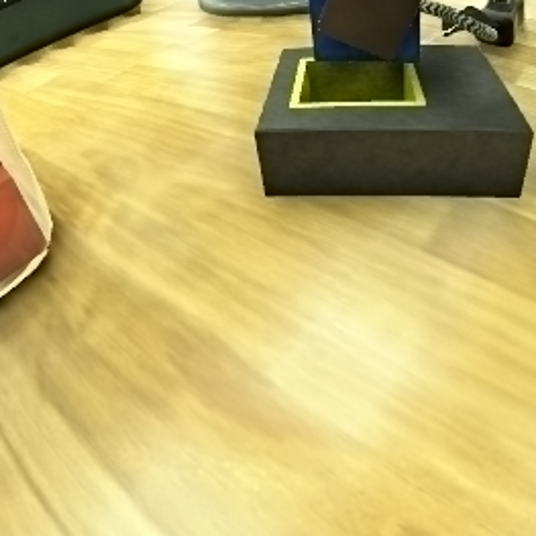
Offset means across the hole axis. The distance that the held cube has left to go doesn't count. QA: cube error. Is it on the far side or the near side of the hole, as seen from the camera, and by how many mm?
Far side, 8 mm
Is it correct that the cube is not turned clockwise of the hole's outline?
No
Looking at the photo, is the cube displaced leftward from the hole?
No
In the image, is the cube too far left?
No
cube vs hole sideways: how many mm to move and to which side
4 mm, left
